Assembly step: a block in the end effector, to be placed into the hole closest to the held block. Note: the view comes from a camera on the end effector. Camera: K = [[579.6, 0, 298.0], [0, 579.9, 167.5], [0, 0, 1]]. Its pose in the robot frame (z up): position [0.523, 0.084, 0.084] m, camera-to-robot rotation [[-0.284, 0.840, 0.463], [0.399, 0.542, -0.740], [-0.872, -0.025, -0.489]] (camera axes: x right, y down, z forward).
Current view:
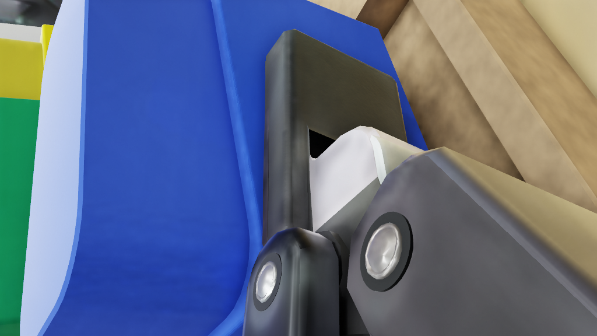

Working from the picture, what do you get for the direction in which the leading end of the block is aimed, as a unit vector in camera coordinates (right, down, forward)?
[0.83, 0.18, 0.52]
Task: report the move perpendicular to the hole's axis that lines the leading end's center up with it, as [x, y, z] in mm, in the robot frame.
[-11.0, -4.3, 0.0]
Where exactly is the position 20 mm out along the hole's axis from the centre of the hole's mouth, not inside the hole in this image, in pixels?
(320, 128)
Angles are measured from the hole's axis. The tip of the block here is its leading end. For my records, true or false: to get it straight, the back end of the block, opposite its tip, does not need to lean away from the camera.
False
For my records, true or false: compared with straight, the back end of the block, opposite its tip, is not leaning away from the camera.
True
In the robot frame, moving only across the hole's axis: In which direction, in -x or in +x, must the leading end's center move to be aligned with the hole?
-x
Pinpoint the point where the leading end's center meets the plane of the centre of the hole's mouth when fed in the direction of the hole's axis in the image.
(399, 193)
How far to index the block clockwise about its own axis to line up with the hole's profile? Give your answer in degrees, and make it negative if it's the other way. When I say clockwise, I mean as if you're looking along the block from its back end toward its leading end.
-1
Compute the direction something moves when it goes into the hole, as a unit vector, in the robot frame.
[0.00, 0.00, -1.00]
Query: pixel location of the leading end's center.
(373, 193)
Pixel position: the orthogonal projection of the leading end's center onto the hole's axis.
(381, 132)
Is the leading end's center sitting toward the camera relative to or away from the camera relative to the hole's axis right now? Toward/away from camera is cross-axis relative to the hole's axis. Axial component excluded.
away
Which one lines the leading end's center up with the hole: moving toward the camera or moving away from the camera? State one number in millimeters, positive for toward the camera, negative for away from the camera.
2.0
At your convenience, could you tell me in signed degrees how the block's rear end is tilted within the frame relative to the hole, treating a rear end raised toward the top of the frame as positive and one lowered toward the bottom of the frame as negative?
+9°
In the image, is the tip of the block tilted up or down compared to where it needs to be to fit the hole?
down
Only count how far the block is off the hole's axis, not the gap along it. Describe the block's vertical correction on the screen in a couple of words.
Move it up
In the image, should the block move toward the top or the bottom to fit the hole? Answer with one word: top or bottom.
top
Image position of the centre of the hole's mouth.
(407, 134)
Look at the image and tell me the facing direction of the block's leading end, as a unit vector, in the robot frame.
[0.16, 0.04, -0.99]
